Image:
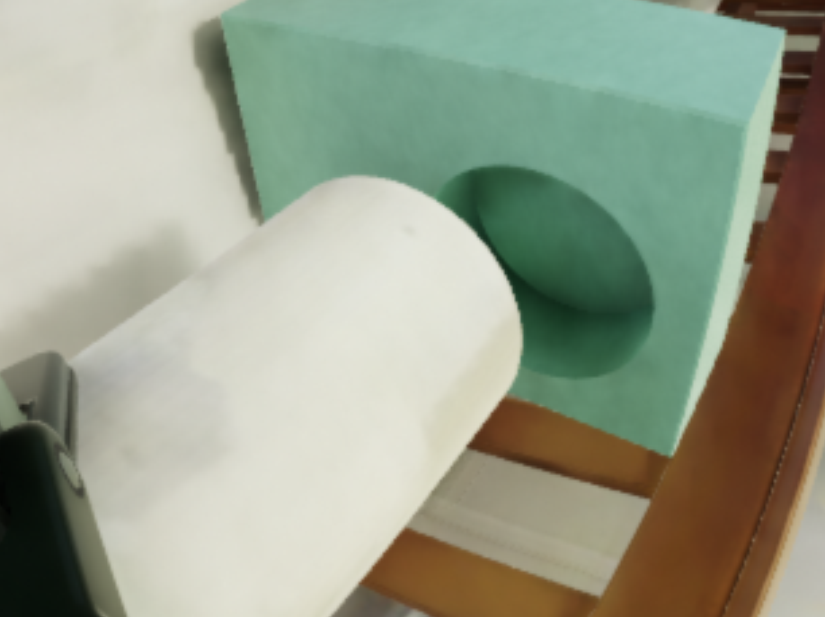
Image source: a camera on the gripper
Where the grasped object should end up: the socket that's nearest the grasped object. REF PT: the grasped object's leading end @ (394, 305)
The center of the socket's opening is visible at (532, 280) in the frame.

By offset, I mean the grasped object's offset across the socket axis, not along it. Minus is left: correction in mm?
20.7 mm
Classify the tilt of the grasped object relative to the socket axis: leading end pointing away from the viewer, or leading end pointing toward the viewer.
Away
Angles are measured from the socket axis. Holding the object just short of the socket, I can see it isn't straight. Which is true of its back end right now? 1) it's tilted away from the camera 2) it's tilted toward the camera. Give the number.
2
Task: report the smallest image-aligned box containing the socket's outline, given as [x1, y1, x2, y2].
[423, 165, 653, 378]
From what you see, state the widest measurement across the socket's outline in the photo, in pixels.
257 px
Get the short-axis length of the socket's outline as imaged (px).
180 px
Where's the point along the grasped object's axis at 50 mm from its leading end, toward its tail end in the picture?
(245, 445)
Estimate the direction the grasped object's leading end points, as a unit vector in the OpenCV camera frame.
[0.61, -0.43, 0.66]
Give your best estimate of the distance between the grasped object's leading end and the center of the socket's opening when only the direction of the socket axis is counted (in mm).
31.3 mm
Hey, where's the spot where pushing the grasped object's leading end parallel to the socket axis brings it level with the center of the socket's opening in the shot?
(464, 227)
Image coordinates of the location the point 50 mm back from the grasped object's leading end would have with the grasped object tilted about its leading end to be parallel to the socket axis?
(243, 463)
